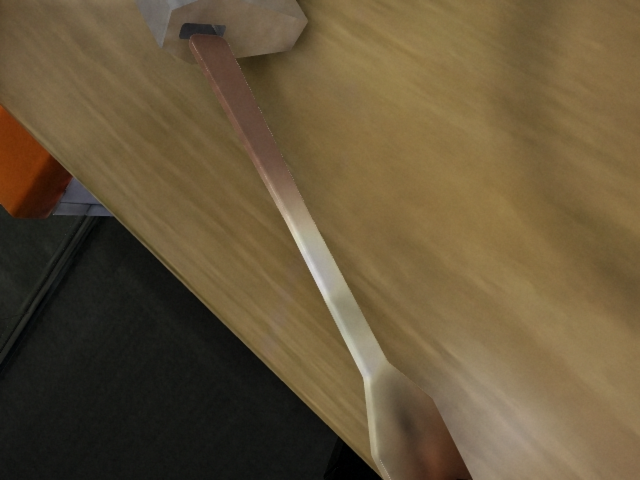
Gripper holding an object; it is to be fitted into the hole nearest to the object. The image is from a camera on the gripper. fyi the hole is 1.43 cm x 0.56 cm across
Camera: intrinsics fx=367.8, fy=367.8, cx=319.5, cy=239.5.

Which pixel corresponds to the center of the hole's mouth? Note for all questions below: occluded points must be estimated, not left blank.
(203, 32)
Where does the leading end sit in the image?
(205, 37)
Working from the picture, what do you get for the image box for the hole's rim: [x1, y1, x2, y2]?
[177, 22, 227, 40]
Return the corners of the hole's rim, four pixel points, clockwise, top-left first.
(182, 22), (227, 25), (221, 40), (177, 38)
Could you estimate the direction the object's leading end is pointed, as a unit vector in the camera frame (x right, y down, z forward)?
[-0.46, -0.88, 0.12]
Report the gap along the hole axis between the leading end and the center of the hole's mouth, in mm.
3 mm
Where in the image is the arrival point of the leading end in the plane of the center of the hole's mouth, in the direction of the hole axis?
(200, 29)
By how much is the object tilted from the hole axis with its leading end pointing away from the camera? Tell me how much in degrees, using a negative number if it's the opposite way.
2
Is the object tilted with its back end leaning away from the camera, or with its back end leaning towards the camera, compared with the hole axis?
Towards
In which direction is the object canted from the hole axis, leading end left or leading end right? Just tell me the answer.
Right
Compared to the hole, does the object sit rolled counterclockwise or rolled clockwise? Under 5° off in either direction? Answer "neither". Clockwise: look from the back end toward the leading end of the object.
neither
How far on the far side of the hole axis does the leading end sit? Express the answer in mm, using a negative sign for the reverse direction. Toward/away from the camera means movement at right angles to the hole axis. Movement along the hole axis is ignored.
-2
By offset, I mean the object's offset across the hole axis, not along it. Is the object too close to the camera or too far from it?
Too close
